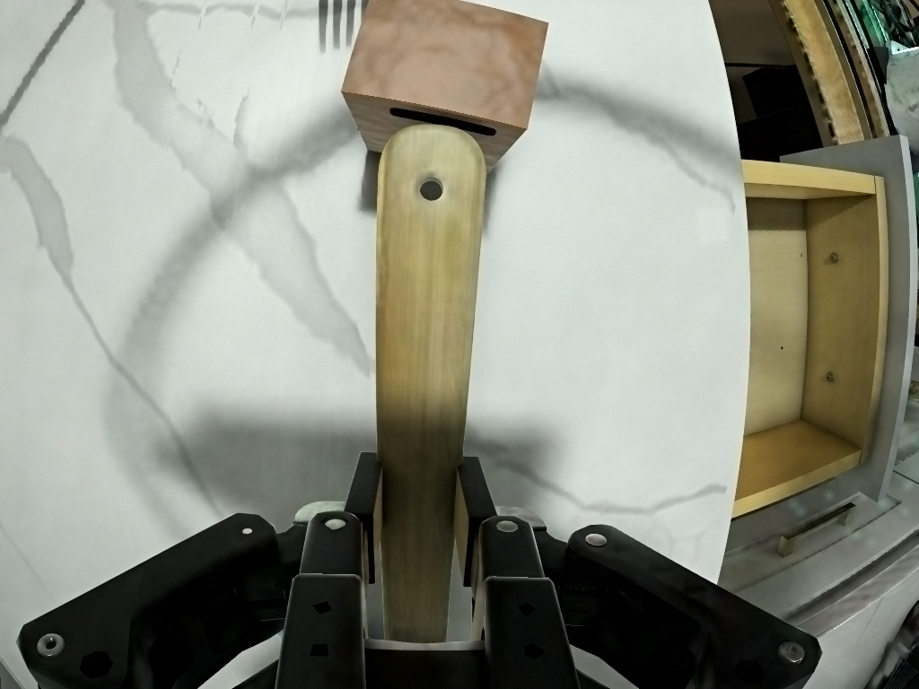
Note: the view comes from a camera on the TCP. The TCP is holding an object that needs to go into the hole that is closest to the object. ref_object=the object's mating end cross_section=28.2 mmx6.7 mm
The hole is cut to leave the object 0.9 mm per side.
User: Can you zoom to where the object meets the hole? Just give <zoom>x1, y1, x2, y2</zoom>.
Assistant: <zoom>260, 70, 730, 540</zoom>
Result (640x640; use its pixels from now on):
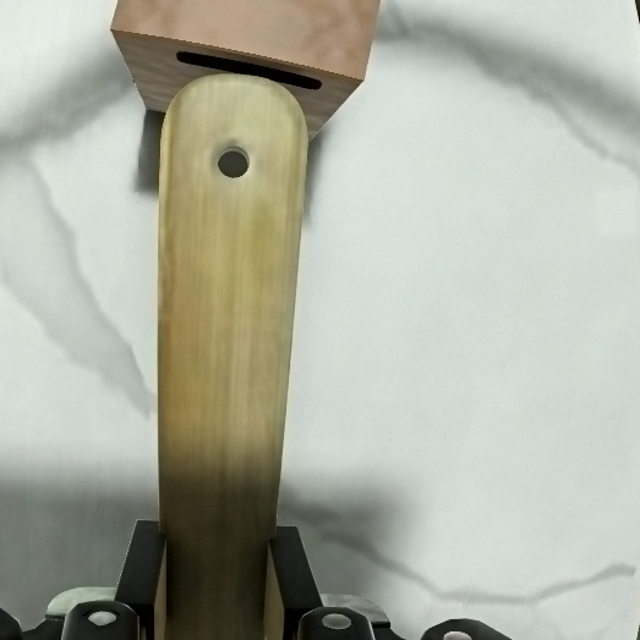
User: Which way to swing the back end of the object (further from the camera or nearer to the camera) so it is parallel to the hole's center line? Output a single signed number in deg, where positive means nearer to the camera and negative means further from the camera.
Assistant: 1
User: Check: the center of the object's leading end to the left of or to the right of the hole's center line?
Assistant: Left
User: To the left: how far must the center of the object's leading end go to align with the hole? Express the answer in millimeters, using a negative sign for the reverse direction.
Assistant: -2
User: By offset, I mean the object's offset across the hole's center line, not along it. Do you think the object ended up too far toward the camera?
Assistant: Yes
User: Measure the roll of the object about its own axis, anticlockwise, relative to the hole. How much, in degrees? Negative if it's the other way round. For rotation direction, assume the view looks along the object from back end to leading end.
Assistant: 0
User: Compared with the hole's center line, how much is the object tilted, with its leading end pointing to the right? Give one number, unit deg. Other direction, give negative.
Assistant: -8
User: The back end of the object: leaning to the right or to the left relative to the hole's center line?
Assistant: Right
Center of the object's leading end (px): (238, 75)
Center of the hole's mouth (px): (249, 69)
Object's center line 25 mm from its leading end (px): (230, 199)
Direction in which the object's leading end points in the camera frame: [0.06, -0.98, -0.20]
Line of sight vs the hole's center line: 73°
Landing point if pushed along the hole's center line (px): (241, 62)
